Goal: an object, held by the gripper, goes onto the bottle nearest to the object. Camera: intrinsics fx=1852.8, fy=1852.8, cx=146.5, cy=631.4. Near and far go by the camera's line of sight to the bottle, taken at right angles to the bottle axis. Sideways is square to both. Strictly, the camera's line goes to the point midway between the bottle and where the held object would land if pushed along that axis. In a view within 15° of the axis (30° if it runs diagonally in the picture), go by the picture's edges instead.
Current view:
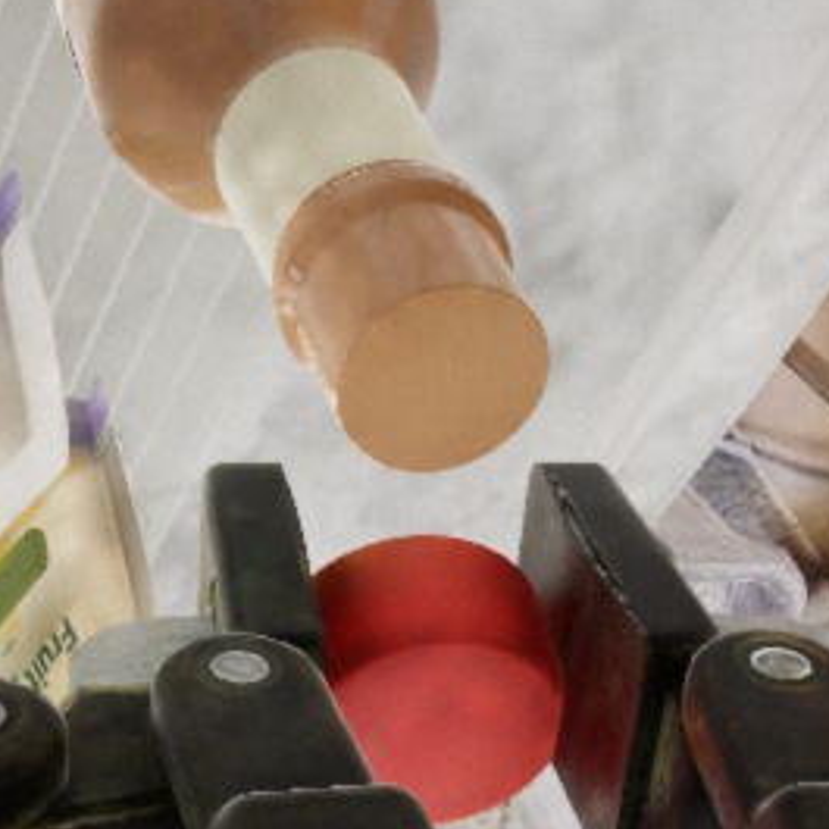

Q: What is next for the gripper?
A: Tilt the object's back end 8° to the right, pivoting on its leading end. Shift the object 13.1 mm to the right and 1.9 mm toward the viewer. Then slide it straight on.
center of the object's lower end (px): (406, 639)
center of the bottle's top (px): (442, 382)
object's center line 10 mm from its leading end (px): (420, 718)
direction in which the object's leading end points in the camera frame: [-0.03, -0.69, 0.72]
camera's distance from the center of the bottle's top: 19.2 cm
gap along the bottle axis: 30.7 mm
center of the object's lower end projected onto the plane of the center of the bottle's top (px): (331, 449)
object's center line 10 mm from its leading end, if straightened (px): (435, 712)
